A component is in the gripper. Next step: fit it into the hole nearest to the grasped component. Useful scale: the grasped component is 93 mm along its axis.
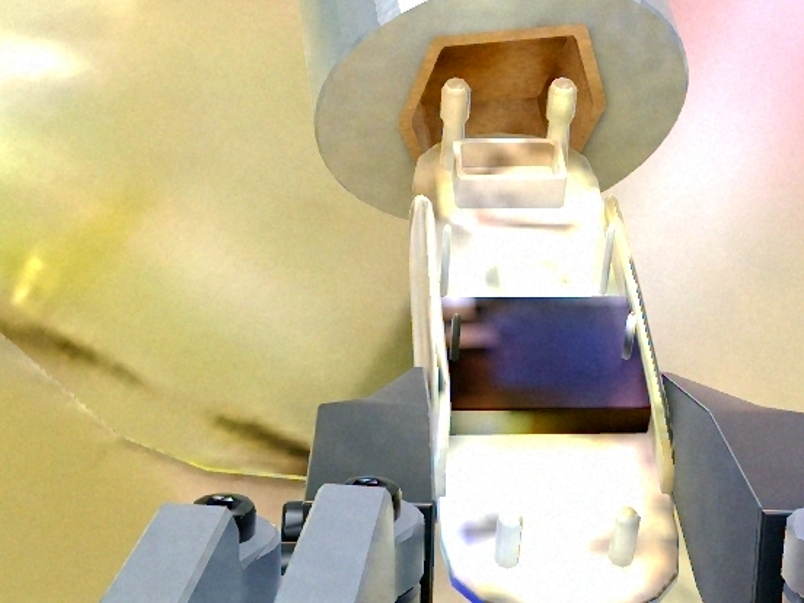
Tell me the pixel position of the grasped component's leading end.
[497, 137]
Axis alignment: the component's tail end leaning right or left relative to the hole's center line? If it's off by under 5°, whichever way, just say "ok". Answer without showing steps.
ok
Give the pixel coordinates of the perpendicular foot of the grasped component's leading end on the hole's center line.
[506, 130]
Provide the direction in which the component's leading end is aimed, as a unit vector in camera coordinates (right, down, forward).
[-0.03, -0.61, 0.79]
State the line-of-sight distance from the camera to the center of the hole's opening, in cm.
25.5 cm
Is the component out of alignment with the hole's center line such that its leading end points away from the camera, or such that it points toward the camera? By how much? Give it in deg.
away, 14°
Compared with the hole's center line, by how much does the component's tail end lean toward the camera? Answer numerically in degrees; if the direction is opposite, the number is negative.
14
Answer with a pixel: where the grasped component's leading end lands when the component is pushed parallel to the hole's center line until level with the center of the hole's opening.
[494, 120]
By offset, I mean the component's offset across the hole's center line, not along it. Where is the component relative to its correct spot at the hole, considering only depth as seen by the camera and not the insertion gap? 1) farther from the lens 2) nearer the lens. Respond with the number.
1
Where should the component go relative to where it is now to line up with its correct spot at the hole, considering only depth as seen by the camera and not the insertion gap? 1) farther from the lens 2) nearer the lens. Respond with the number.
2
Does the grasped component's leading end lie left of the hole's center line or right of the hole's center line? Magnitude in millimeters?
left, 1.5 mm
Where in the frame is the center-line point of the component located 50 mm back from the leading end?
[531, 356]
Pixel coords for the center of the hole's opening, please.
[502, 113]
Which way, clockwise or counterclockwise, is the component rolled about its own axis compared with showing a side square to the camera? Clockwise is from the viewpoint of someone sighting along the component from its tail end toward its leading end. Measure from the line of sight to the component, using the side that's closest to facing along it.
clockwise
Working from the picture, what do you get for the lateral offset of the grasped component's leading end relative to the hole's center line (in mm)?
2.0 mm
